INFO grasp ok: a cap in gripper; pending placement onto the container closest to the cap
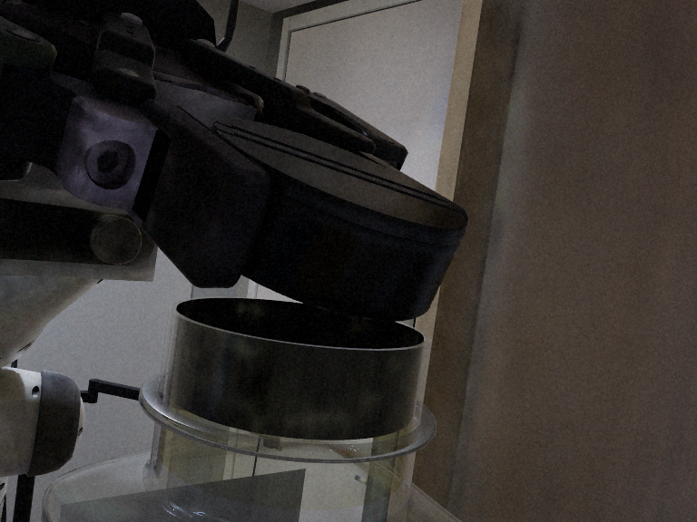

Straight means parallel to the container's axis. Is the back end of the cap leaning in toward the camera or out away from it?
toward
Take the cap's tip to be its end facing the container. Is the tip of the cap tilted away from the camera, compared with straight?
Yes
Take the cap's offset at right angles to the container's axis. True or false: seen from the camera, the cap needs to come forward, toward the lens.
True
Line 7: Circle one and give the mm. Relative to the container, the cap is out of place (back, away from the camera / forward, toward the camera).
Back, away from the camera, 12 mm
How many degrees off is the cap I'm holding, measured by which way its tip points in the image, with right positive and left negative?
-13°
